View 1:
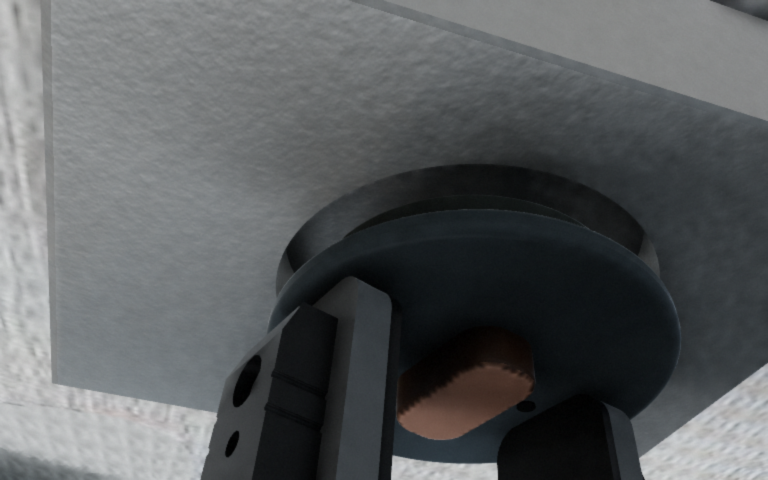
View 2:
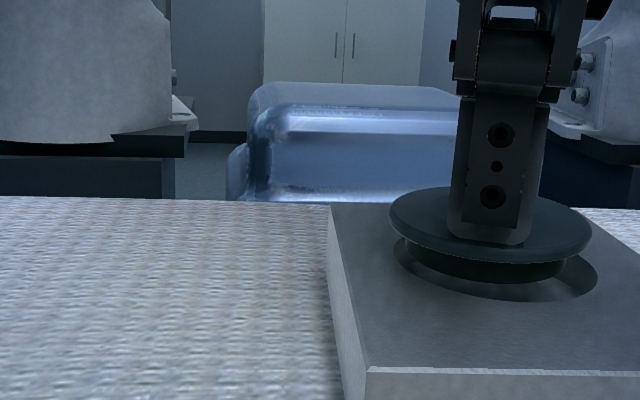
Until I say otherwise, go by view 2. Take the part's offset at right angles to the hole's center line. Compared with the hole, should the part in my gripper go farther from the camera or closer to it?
It should go farther from the camera.
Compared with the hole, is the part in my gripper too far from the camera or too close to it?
It's too close to the camera.
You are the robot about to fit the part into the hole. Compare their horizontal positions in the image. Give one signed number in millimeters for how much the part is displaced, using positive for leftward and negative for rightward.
+3.0 mm
